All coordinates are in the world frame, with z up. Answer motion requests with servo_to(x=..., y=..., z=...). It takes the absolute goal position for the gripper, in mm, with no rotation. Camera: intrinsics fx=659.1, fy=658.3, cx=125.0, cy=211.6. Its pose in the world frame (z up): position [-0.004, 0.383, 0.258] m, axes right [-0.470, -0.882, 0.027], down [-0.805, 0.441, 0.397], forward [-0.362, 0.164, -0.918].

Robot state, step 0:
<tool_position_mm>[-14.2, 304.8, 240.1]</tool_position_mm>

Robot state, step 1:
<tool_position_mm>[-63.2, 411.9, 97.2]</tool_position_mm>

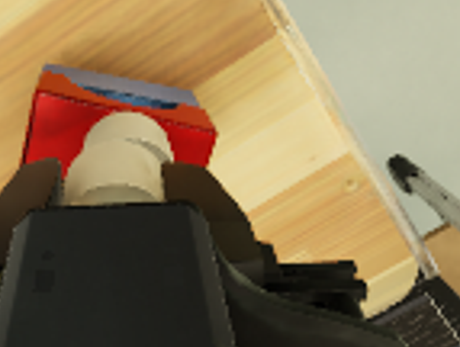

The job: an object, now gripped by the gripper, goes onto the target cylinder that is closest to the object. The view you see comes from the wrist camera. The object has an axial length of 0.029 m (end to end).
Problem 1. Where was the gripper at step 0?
[-14.2, 304.8, 240.1]

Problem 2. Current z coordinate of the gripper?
97.2 mm
